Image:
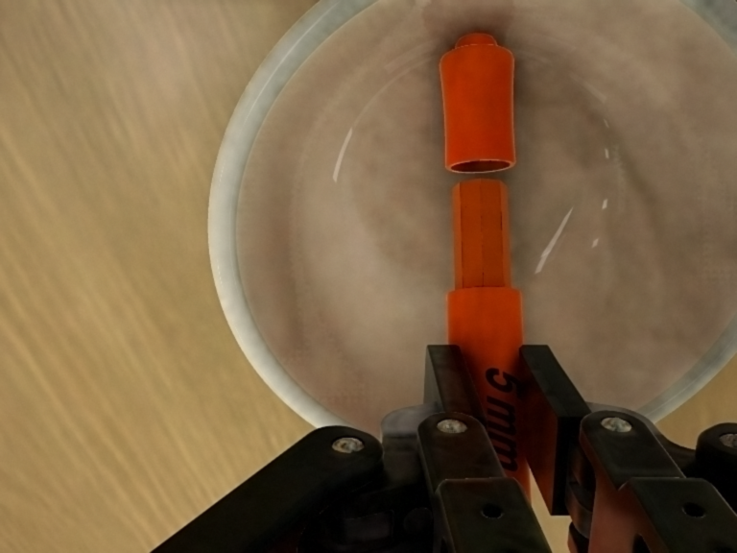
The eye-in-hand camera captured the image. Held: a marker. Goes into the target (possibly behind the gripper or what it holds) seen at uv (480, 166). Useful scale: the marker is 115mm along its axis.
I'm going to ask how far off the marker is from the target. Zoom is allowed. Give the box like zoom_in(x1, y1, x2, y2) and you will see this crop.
zoom_in(360, 100, 610, 350)
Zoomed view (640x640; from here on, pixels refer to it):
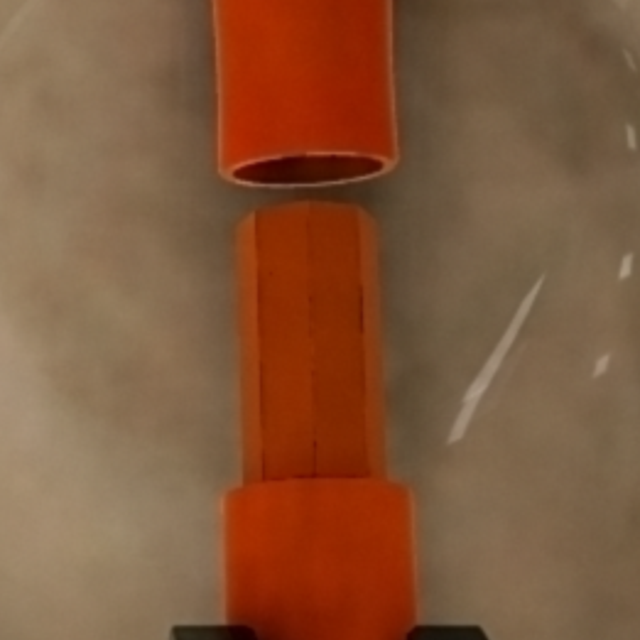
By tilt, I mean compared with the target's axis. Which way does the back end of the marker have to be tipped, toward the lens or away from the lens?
Away from the lens
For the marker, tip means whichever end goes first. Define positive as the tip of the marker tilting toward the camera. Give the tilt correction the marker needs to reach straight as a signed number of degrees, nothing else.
10
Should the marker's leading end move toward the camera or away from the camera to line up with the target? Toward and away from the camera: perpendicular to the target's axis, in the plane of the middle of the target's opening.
Away
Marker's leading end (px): [305, 223]
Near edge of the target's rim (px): [307, 155]
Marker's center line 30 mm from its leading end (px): [316, 526]
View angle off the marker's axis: 71°
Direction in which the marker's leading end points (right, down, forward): [0.00, -0.98, 0.22]
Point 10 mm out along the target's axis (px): [311, 270]
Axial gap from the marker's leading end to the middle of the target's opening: 5.7 mm
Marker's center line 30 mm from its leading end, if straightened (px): [316, 531]
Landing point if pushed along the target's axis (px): [303, 166]
